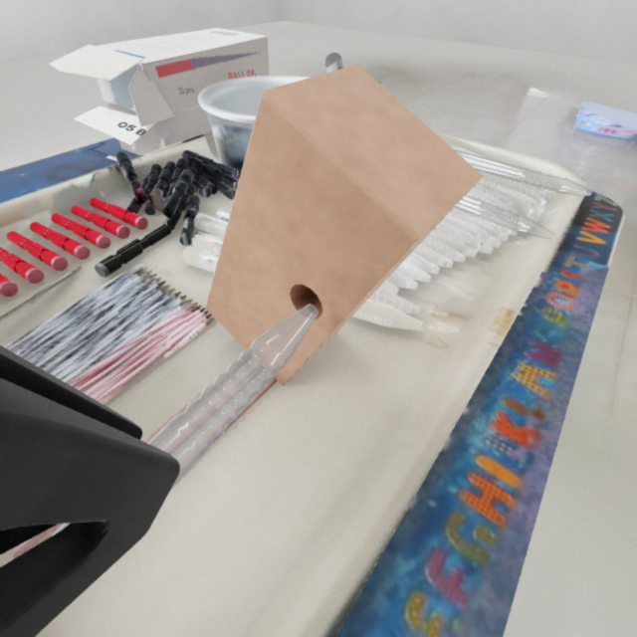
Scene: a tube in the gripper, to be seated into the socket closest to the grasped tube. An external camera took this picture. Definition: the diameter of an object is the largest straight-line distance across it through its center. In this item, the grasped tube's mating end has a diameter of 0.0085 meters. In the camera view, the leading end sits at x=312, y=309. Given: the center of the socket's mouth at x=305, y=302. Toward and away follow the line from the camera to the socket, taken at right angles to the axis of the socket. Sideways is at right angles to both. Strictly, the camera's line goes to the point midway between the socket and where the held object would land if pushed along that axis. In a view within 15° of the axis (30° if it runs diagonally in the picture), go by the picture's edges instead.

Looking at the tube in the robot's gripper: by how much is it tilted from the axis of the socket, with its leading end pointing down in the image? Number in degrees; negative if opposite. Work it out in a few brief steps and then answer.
Leading end at x=312, y=309
30 mm back along its center line: x=233, y=390
If it were straight, that would be at x=229, y=382
The difference has a component of 8.7 px down in the image
At about 4.55 px/mm, that's 8.7 / 4.55 = 1.9 mm
Its back end leans asin(1.9 / 30) = 4° that way, so its leading end points up in the image
=> -4
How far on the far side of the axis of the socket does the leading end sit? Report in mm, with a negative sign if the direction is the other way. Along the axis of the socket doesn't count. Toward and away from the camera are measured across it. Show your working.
Leading end at x=312, y=309, socket at x=305, y=302
Gap along the axis ≈ 4.8 mm
Pushed straight in, it lands at x=323, y=299
Its miss has a component of 14.9 px closer to the camera
Scale that way ≈ 2.18 px/mm
Offset = 14.9 / 2.18 = 6.8 mm
=> -6.8
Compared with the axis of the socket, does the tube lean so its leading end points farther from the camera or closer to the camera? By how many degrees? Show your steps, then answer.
Leading end at x=312, y=309
30 mm back along its center line: x=233, y=390
If it were straight, that would be at x=229, y=382
The difference has a component of 3.4 px farther from the camera
At about 1.62 px/mm, that's 3.4 / 1.62 = 2.1 mm
Its back end leans asin(2.1 / 30) = 4° that way, so its leading end points closer to the camera
=> closer, 4°
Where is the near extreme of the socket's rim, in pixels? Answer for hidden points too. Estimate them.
x=315, y=293
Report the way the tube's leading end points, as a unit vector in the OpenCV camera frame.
[0.58, -0.62, 0.53]
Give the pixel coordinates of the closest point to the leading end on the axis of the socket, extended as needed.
x=295, y=311
